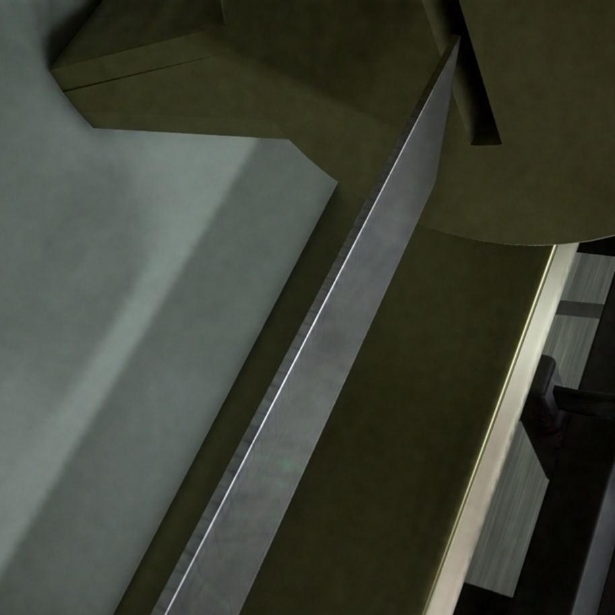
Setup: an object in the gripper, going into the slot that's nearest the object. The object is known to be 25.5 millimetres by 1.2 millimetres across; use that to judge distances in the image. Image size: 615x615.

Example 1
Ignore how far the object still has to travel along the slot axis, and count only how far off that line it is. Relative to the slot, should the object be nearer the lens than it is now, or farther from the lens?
Nearer

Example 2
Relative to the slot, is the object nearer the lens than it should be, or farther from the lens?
Farther

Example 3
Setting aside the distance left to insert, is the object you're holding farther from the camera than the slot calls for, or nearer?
Farther

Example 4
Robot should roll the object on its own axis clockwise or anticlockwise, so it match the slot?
anticlockwise

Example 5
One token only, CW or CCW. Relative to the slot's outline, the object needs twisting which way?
CCW

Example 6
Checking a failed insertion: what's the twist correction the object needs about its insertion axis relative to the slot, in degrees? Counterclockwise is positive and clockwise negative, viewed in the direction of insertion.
22°

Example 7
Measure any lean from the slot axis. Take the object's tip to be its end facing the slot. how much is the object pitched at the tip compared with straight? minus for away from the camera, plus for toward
-10°

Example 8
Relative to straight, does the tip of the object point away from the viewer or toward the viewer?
away
